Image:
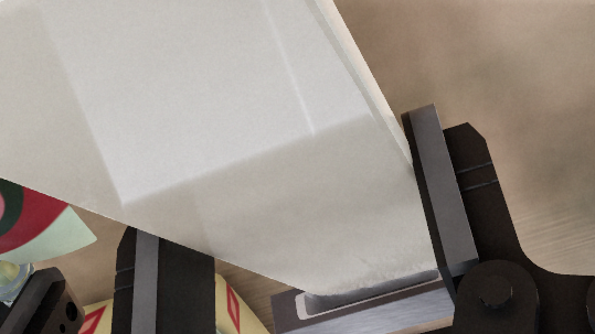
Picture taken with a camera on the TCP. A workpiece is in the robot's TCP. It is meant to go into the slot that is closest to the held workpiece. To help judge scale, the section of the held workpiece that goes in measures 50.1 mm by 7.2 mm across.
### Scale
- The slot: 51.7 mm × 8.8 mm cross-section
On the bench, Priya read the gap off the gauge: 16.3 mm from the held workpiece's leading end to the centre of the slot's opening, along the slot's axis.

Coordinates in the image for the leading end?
(390, 270)
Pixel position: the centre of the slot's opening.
(369, 286)
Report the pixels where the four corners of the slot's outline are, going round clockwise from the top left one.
(303, 294), (434, 254), (440, 278), (306, 317)
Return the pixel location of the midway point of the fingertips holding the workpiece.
(299, 188)
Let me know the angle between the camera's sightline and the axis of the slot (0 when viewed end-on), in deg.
26°
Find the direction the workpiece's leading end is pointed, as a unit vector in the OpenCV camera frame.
[0.29, 0.22, 0.93]
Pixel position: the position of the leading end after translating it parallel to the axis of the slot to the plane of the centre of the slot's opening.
(406, 281)
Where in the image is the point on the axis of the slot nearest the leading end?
(351, 275)
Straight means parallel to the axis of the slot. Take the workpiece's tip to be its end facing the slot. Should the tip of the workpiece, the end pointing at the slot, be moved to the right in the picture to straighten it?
Yes
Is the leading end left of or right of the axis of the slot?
Right
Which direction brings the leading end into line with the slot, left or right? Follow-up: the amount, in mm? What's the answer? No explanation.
Left, 14.0 mm
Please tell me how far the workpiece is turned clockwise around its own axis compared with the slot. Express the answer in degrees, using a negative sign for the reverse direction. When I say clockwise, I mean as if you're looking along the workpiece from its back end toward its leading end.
0
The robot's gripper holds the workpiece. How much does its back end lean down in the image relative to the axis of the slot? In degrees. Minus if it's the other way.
8
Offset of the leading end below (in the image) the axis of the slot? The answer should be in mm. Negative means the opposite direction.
-0.2
